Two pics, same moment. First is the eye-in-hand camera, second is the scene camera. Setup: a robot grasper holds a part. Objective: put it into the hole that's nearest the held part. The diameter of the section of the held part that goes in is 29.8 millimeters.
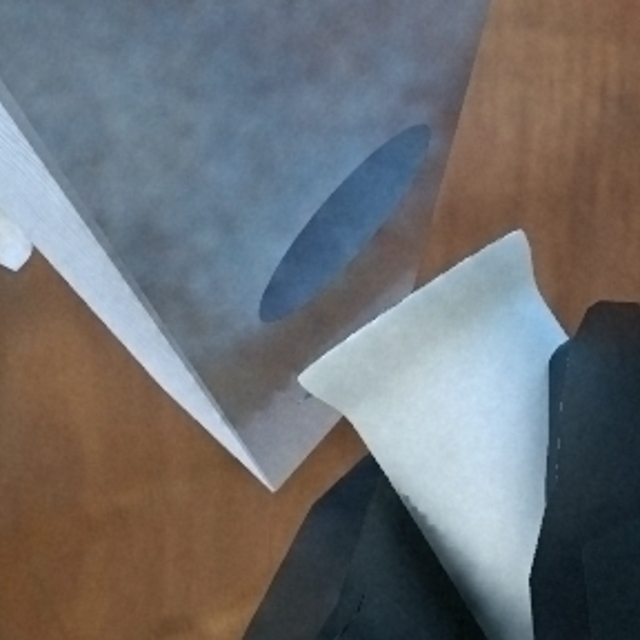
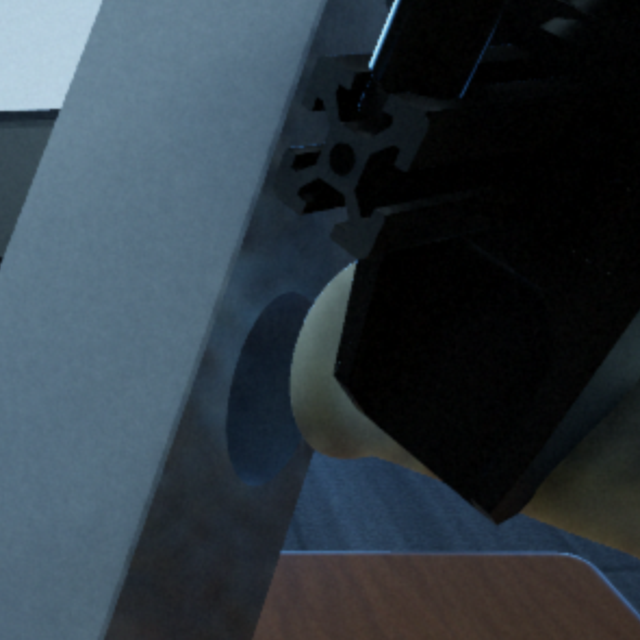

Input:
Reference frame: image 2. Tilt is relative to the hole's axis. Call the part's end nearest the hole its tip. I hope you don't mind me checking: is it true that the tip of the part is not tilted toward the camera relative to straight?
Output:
Yes
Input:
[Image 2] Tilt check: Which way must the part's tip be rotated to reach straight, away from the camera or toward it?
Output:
The tip must be rotated 16° toward the camera.
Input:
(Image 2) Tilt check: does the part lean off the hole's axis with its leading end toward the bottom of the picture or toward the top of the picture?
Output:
Up
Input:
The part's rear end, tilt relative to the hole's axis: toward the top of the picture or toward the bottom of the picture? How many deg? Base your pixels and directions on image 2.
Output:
Down, 4 degrees
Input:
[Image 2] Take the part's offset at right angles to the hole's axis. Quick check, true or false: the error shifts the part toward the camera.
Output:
True
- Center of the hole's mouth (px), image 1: [348, 225]
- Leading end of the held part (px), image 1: [410, 303]
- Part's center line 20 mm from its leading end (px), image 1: [511, 457]
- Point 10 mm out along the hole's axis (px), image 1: [410, 277]
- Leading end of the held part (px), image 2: [361, 359]
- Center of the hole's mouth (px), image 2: [277, 390]
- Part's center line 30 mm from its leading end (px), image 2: [569, 416]
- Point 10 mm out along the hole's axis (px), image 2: [337, 404]
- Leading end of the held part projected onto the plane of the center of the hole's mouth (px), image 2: [280, 343]
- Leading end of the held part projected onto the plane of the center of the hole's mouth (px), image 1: [324, 230]
